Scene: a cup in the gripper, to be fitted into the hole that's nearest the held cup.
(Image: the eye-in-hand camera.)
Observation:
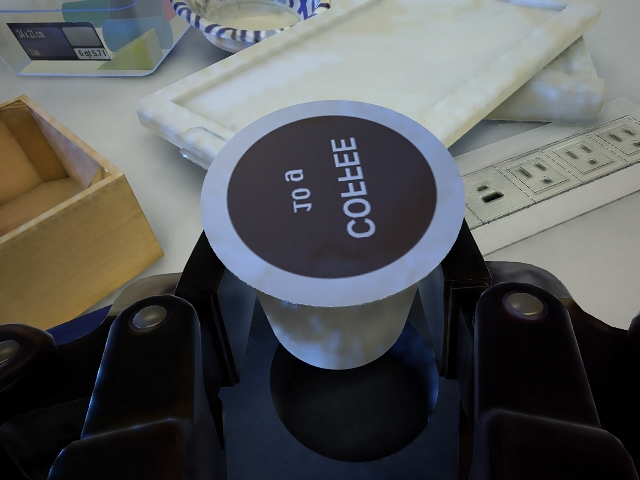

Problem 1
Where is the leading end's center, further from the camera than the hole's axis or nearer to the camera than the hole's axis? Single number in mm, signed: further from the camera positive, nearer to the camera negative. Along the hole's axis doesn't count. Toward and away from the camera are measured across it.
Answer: 14.1
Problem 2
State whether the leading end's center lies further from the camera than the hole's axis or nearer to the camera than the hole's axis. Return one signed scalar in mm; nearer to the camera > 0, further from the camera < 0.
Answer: -14.1
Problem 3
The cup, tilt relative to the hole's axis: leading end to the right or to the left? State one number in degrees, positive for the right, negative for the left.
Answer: -0.9
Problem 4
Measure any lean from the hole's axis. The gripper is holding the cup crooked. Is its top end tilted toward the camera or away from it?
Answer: toward
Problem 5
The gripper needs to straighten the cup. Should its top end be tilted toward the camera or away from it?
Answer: away
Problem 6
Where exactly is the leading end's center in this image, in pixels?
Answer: (337, 301)
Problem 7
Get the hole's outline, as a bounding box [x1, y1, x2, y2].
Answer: [269, 302, 438, 462]
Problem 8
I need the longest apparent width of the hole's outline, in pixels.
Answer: 169
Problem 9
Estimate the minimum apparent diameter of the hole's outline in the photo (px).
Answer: 159
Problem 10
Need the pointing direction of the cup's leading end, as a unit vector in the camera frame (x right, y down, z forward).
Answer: [0.06, 0.56, 0.83]
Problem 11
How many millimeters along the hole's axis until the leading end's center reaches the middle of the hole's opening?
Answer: 12.7 mm
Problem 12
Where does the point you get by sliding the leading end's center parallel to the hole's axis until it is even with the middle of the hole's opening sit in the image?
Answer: (339, 327)
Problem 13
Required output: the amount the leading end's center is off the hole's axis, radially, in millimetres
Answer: 14.4
